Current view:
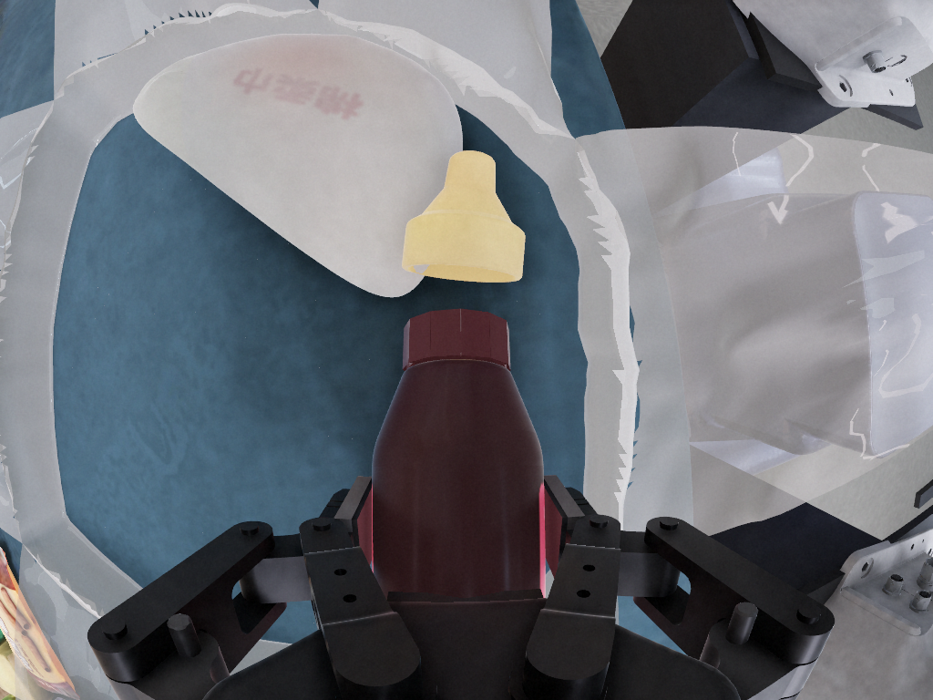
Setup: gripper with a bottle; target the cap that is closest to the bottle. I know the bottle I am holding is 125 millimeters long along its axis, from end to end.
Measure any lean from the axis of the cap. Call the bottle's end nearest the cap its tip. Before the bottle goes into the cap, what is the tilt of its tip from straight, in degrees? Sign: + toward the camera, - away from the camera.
-19.7°

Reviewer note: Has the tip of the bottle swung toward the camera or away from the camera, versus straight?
The tip has swung 19.7° away from the camera.

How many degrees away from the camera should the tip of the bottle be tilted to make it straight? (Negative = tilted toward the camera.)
-19.7°

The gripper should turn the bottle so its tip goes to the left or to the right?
So the tip goes to the right.
